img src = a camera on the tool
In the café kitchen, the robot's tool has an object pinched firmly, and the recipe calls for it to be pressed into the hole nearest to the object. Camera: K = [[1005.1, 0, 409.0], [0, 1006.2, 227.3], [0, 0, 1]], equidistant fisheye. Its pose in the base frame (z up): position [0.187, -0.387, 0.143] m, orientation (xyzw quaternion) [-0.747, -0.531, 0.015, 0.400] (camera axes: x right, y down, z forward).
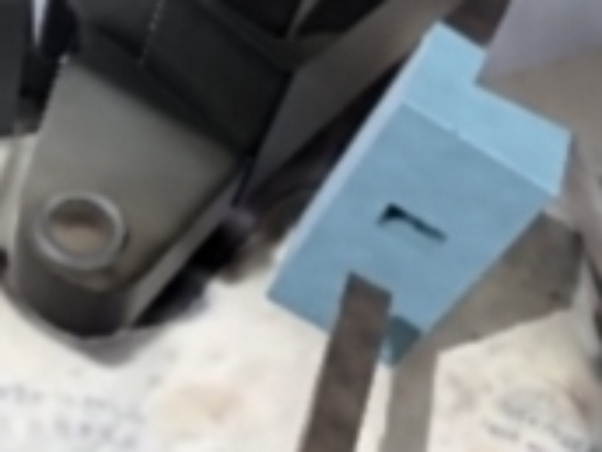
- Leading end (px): (371, 282)
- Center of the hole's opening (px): (410, 229)
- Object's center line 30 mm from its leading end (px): (342, 389)
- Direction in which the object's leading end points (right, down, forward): [0.15, -0.60, 0.79]
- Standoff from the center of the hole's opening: 18.0 mm
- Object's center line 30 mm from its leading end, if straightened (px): (327, 395)
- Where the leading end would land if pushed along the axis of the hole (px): (393, 225)
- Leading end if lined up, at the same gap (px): (389, 287)

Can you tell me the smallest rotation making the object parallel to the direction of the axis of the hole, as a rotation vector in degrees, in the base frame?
[4, 5, -3]

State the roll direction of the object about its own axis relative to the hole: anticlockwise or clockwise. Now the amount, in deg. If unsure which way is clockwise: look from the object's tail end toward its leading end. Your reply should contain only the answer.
Anticlockwise, 1°

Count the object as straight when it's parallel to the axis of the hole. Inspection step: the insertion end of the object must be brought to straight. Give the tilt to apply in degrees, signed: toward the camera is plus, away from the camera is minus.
6°

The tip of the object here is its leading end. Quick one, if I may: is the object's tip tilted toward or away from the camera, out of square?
Away

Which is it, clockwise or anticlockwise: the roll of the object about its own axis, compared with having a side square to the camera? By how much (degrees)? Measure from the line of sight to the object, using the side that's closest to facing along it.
Clockwise, 16°

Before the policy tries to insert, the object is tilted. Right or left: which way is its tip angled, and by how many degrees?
Left, 4 degrees

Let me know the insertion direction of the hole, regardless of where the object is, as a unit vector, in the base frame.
[-0.73, 0.69, 0.00]

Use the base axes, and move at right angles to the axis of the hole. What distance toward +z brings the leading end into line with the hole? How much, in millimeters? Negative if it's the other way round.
1.1

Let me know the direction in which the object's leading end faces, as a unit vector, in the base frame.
[-0.75, 0.65, -0.11]
